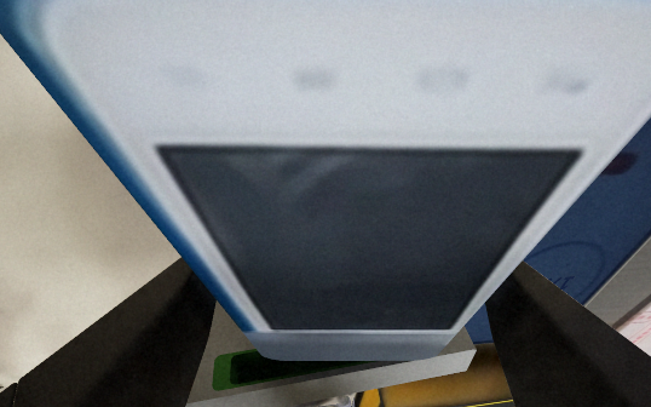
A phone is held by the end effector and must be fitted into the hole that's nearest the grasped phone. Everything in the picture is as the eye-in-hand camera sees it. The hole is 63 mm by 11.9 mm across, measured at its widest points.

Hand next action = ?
Swing the phone's tail end 15° away from the viewer, pivoting on its leading end. Turn it 11° anticlockwise, as seen from its tail end. Move the phone 13.0 mm to the left and 1.5 mm away from the viewer. Then slide it straight in.
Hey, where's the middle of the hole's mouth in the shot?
(315, 355)
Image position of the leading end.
(349, 347)
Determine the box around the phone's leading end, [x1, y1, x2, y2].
[276, 332, 422, 361]
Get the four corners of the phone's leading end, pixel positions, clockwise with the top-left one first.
(279, 333), (419, 332), (422, 361), (276, 361)
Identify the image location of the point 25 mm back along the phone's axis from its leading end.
(350, 325)
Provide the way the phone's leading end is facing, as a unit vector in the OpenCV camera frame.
[-0.02, 0.53, 0.85]
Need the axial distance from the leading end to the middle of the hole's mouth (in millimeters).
6.8
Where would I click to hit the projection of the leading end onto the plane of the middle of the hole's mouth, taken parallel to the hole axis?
(349, 356)
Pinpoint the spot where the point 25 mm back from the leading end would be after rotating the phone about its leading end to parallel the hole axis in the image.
(350, 306)
